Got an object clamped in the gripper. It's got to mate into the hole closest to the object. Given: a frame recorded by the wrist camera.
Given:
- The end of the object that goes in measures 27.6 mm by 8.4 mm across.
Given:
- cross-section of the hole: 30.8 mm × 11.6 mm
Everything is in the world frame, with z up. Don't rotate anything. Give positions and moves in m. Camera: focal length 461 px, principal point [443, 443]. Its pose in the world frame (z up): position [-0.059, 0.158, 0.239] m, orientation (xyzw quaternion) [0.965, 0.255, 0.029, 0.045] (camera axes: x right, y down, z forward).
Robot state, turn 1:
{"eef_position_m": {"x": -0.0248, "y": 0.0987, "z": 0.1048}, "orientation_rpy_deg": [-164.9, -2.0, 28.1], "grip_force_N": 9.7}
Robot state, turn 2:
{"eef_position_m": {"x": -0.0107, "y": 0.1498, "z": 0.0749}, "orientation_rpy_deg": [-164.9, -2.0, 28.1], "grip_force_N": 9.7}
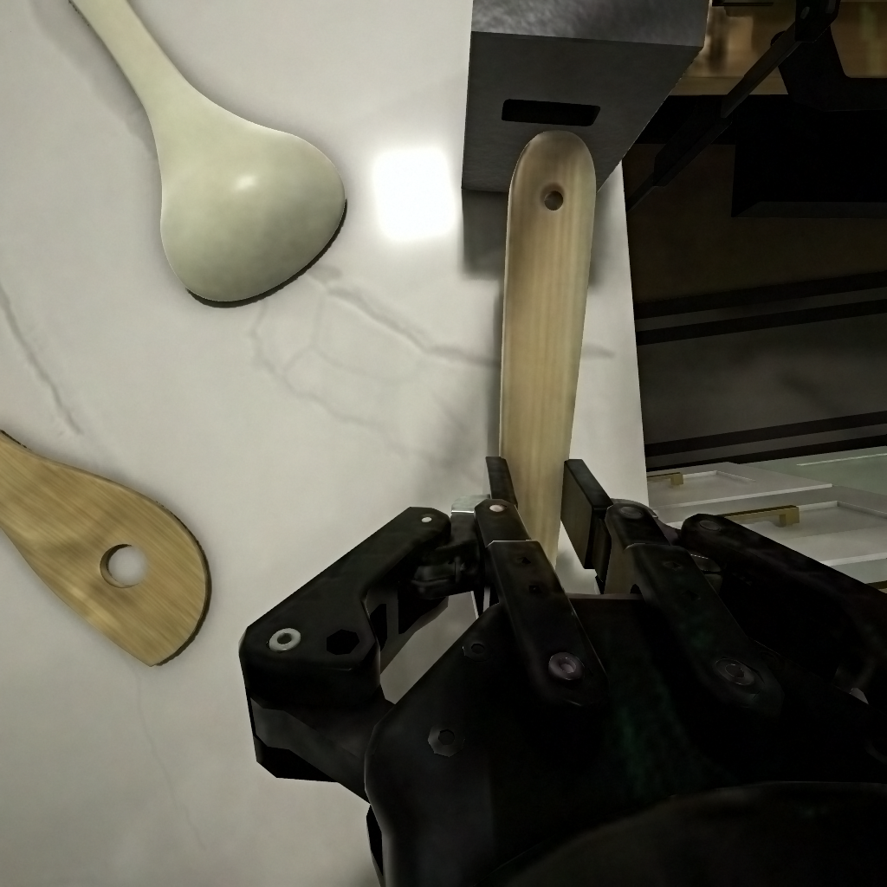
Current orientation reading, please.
[-164.9, -2.0, 28.1]
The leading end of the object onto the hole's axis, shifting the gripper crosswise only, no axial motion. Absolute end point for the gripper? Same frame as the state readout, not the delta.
{"x": -0.0128, "y": 0.1488, "z": 0.0722}
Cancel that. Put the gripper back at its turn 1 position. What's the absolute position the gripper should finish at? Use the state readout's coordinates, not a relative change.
{"x": -0.0248, "y": 0.0987, "z": 0.1048}
